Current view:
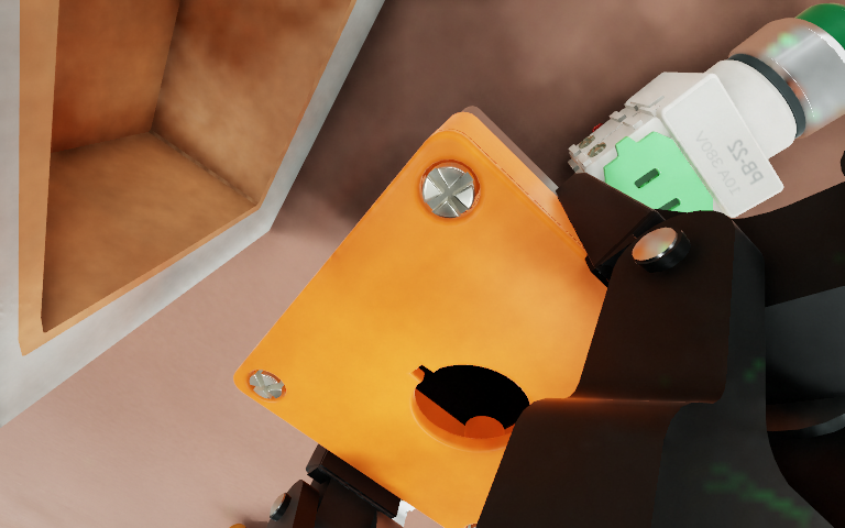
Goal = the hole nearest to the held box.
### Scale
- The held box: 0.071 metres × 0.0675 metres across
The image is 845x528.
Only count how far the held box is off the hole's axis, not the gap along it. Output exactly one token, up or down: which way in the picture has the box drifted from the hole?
up
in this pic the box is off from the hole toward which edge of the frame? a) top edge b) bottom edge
a
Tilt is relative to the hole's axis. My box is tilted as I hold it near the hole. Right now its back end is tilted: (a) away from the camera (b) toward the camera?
a
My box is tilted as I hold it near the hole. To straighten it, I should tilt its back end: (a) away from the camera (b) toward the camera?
b
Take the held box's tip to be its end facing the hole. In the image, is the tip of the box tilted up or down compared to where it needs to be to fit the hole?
up
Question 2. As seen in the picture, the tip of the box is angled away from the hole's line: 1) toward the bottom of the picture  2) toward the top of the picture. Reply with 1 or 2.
2
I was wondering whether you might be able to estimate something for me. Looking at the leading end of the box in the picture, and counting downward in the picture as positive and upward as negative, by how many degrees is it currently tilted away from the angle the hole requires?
-5°
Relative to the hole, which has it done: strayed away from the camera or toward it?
away
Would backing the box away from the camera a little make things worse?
Yes
